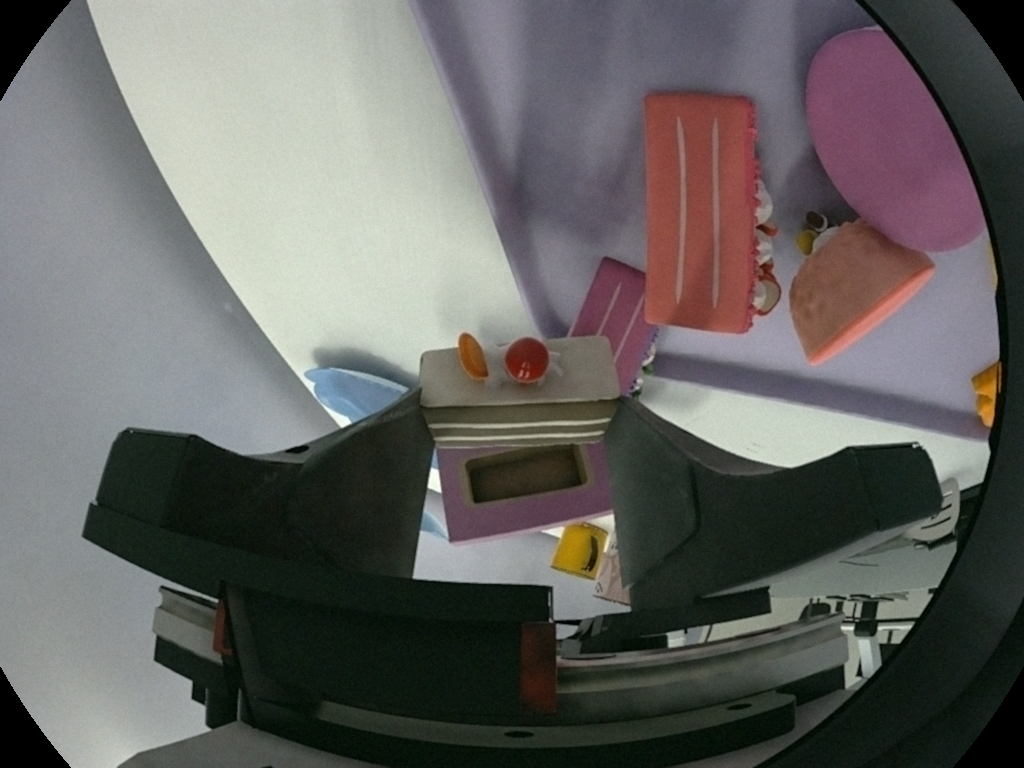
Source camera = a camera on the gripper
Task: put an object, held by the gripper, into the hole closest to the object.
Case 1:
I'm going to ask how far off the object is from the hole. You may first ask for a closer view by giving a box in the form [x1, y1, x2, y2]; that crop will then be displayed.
[420, 310, 670, 560]
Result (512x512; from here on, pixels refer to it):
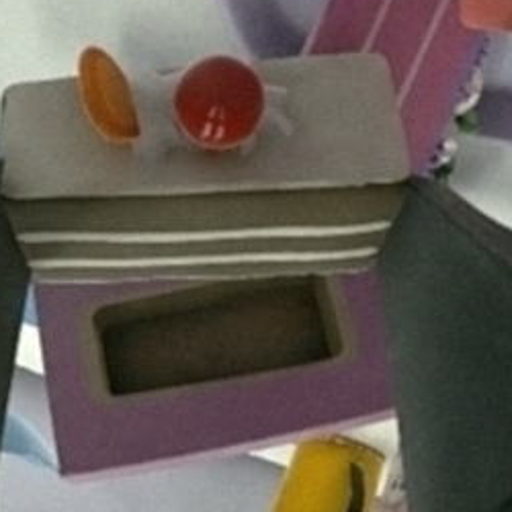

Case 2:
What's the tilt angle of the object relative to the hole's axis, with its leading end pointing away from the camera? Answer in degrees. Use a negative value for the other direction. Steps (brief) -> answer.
If it were straight, the object would be seen about 23° from end-on
It's seen about 26° from end-on
Its back end leans 26 - 23 = 3° away from the camera, so its leading end points towards the camera
So: -3

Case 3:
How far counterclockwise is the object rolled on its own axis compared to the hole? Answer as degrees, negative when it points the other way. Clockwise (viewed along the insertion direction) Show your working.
Across its leading end, its midline runs from [31, 228] to [360, 212]
Matched to the hole, that would run from [32, 248] to [355, 192]
So it's rolled about 8° clockwise
So: -8

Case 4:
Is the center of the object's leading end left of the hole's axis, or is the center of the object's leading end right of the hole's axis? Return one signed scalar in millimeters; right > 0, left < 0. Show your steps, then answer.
Leading end at [197, 221], hole at [217, 331]
Gap along the axis ≈ 75.4 mm
Pushed straight in, it lands at [199, 325]
Its miss has a component of 17.5 px left
Scale that way ≈ 3.6 px/mm
Offset = 17.5 / 3.6 = 4.9 mm
So: -4.9

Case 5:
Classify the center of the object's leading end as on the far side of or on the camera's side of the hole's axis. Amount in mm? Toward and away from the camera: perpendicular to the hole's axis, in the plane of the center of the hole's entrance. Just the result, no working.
far side, 1.8 mm
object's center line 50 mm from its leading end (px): [203, 66]
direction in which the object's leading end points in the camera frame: [-0.01, 0.51, 0.86]
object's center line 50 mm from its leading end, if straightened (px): [194, 82]
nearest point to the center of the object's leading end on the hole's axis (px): [222, 229]
